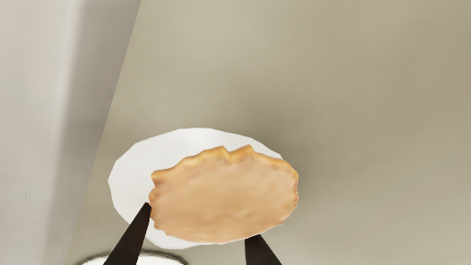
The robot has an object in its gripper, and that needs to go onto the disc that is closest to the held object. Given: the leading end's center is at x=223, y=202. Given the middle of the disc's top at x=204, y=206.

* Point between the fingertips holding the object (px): x=203, y=220
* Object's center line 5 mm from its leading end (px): x=224, y=209
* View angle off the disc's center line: 52.6°
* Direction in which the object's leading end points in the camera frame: [-0.09, -0.66, 0.74]
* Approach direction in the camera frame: [-0.12, -0.60, 0.79]
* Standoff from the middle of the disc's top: 16 mm
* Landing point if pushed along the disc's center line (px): x=220, y=184
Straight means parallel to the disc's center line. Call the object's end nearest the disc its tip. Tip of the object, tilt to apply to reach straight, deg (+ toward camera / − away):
-4.4°
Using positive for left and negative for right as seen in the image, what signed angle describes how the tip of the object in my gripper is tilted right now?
-2.2°
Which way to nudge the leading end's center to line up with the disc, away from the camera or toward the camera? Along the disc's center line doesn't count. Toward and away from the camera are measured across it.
Away
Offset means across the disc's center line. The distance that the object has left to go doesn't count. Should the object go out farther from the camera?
Yes
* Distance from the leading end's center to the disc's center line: 26 mm
